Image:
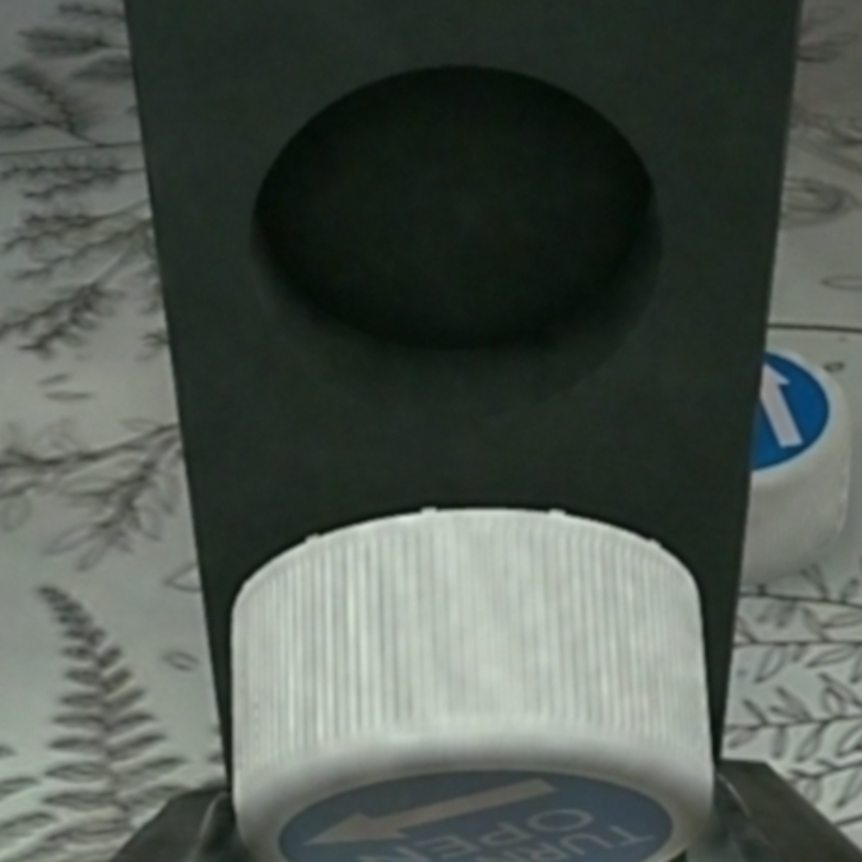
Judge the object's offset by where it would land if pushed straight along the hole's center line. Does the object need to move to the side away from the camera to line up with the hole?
No

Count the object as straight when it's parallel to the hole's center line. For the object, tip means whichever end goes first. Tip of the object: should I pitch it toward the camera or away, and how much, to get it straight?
Away, 22°
